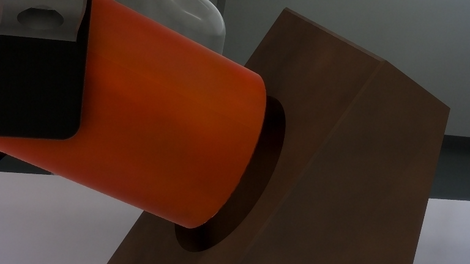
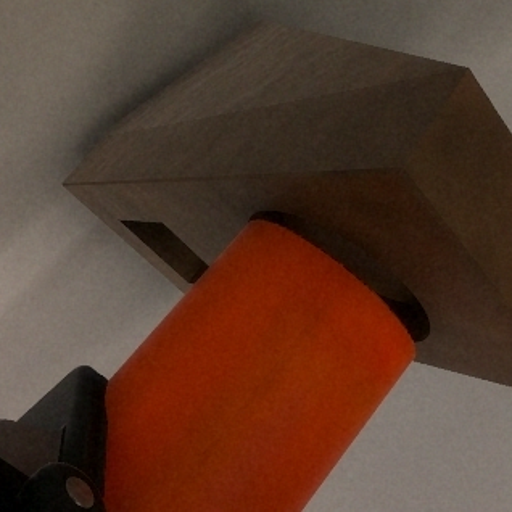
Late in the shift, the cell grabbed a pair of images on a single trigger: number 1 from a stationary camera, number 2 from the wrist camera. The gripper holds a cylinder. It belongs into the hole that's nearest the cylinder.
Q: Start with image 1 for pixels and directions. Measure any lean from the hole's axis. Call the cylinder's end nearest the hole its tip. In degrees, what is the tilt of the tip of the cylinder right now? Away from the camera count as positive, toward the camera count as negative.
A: -3°

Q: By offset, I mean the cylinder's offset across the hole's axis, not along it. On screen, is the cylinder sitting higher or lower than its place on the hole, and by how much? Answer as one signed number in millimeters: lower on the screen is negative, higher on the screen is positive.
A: +4.1 mm

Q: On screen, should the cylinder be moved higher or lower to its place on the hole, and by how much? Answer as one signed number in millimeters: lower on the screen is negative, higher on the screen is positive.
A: -4.1 mm

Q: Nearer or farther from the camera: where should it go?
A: nearer

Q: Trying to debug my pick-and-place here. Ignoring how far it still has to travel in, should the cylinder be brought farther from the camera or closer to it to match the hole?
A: Closer

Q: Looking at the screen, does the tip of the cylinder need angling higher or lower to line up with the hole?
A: Lower

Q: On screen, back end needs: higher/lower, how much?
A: Higher, 6°

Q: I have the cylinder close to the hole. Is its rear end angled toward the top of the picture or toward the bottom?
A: Bottom
